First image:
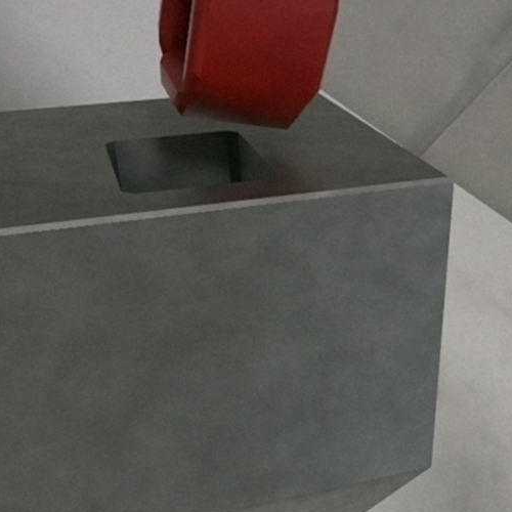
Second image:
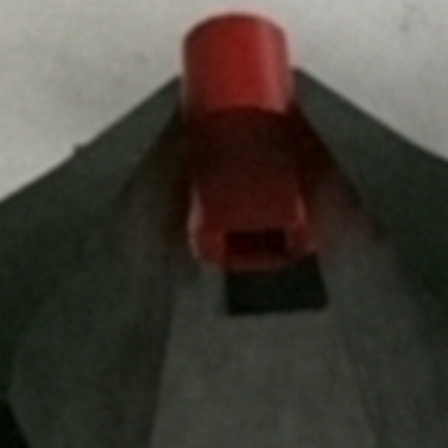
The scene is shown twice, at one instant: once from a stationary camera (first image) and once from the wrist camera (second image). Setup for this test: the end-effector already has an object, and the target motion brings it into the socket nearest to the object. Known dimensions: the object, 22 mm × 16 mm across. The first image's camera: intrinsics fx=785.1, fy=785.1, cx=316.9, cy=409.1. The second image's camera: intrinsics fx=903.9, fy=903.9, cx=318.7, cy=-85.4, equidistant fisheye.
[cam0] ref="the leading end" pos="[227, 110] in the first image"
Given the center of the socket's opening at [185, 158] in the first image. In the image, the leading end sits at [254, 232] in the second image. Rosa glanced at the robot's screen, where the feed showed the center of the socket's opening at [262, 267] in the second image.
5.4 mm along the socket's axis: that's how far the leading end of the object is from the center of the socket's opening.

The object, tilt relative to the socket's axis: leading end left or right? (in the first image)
left
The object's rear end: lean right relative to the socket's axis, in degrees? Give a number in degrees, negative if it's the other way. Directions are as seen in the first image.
14
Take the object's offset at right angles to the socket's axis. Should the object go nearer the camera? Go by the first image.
Yes
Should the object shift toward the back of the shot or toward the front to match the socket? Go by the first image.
Toward the front
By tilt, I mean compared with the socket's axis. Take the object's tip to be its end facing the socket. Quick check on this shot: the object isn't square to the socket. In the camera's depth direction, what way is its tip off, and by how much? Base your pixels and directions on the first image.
Away from the camera, 5°
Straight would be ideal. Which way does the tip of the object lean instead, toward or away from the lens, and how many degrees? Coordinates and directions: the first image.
Away from the lens, 5°
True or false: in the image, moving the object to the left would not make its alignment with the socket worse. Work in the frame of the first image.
True
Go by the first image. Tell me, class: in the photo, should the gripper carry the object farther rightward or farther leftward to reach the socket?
It should carry it farther leftward.
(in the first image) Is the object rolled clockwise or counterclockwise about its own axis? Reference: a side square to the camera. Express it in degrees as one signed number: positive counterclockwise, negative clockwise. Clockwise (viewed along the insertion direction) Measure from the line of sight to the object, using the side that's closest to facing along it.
16
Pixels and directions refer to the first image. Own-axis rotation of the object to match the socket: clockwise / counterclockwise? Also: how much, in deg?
clockwise, 2°
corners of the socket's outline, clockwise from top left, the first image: [103, 142], [235, 129], [281, 177], [122, 195]
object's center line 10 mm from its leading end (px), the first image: [240, 28]
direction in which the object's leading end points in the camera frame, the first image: [-0.23, 0.79, 0.57]
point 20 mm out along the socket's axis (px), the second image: [244, 249]
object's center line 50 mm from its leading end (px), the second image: [237, 92]
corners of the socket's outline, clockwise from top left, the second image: [197, 226], [321, 215], [330, 308], [202, 318]
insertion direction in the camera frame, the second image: [0.09, 0.52, 0.85]
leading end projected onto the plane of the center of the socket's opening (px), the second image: [259, 238]
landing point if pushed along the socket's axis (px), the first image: [230, 153]
